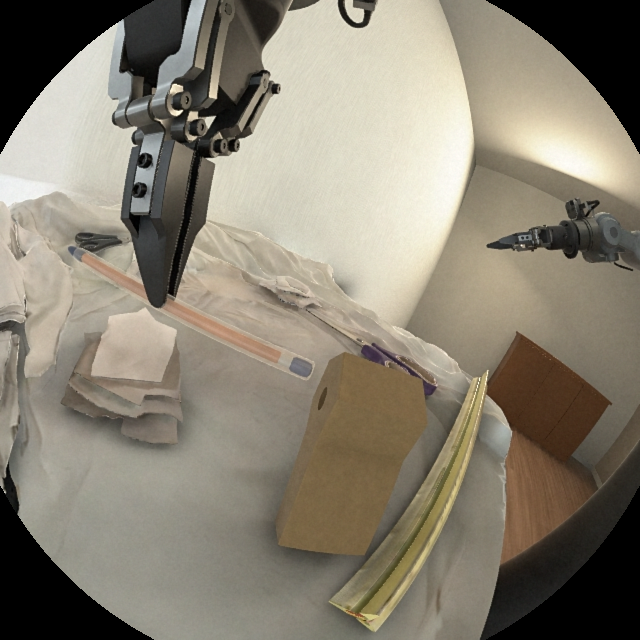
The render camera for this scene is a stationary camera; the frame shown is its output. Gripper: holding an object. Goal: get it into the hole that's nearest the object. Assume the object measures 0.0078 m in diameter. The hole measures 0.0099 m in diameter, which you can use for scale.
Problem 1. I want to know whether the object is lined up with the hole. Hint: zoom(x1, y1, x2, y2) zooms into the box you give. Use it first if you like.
zoom(190, 310, 360, 480)
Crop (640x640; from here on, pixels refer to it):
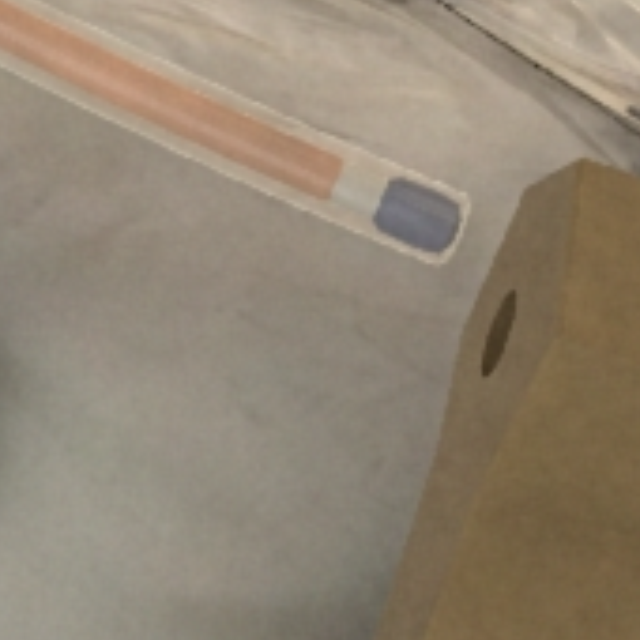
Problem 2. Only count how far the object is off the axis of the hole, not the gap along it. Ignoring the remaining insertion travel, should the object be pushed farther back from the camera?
Yes.
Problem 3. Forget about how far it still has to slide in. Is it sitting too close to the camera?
Yes
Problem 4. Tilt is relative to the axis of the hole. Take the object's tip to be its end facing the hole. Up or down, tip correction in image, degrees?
Up 2.8°
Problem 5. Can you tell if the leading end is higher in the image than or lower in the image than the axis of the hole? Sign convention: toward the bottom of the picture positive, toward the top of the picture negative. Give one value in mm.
-8.5
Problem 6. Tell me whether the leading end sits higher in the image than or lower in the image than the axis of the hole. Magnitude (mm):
8.5 mm higher
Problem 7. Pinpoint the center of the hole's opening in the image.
(498, 333)
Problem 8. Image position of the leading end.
(457, 232)
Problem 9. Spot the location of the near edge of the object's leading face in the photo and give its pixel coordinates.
(463, 232)
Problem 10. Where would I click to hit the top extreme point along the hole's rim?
(514, 289)
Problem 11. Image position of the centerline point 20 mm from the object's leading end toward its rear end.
(272, 153)
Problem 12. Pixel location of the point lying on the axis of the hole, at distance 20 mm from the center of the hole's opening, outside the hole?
(317, 270)
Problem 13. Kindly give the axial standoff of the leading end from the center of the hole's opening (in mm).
8.2
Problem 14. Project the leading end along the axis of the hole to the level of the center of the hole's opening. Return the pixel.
(533, 258)
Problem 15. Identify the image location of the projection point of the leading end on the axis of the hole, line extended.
(424, 308)
